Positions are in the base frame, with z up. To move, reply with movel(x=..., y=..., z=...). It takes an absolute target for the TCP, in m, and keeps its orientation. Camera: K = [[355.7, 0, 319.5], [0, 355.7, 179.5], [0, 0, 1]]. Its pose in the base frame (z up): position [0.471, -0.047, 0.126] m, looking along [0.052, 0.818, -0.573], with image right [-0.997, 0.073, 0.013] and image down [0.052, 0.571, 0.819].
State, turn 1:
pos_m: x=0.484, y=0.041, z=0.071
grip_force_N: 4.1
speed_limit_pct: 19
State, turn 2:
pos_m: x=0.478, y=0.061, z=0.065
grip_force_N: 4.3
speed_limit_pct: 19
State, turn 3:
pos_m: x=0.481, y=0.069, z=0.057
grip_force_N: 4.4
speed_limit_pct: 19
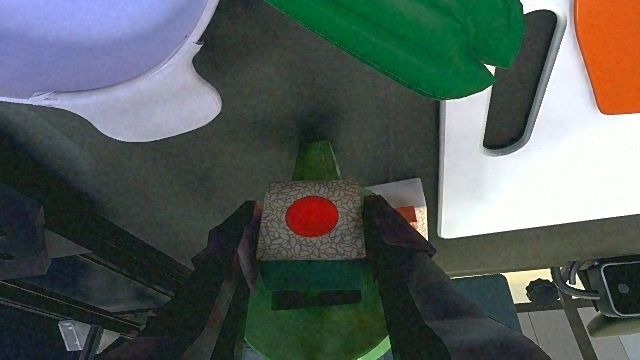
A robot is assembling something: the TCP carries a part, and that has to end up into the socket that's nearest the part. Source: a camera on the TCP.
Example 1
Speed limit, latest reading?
19%
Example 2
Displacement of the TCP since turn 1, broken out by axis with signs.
x=-0.003, y=0.028, z=-0.014
